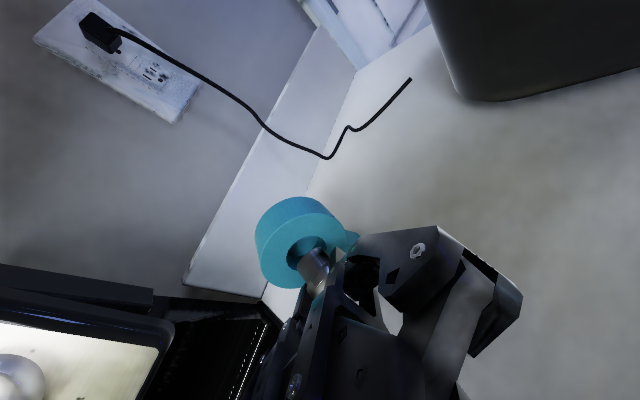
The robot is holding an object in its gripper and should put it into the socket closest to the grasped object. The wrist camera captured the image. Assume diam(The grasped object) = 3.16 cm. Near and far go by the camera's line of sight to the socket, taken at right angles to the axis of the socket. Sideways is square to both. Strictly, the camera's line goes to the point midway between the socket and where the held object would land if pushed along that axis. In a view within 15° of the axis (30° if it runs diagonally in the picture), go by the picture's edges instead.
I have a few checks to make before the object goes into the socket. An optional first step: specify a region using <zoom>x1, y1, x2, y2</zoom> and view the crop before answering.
<zoom>250, 200, 350, 300</zoom>
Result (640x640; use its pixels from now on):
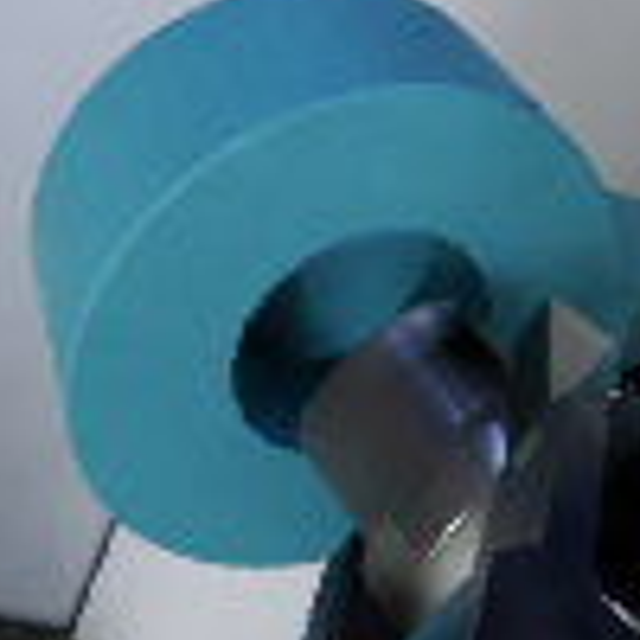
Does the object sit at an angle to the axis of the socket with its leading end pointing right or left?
left
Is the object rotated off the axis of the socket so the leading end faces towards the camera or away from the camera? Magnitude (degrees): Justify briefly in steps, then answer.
If it were straight, the object would be seen about 46° from end-on
It's seen about 69° from end-on
Its tail end leans 69 - 46 = 23° away from the camera, so its leading end points towards the camera
Final answer: 23° towards
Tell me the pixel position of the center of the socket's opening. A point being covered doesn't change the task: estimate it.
(366, 346)
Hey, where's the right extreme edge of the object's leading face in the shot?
(461, 304)
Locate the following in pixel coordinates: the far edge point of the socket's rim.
(412, 428)
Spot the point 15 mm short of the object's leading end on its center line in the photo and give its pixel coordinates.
(458, 468)
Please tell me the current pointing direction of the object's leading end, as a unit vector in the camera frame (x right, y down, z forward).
[-0.63, -0.58, 0.51]
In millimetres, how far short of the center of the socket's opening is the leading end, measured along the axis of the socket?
5.2 mm
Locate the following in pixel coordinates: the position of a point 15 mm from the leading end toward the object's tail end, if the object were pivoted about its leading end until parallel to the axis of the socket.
(428, 459)
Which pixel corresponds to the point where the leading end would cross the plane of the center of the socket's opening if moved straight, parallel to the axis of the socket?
(365, 347)
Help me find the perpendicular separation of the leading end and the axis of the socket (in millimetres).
0.2
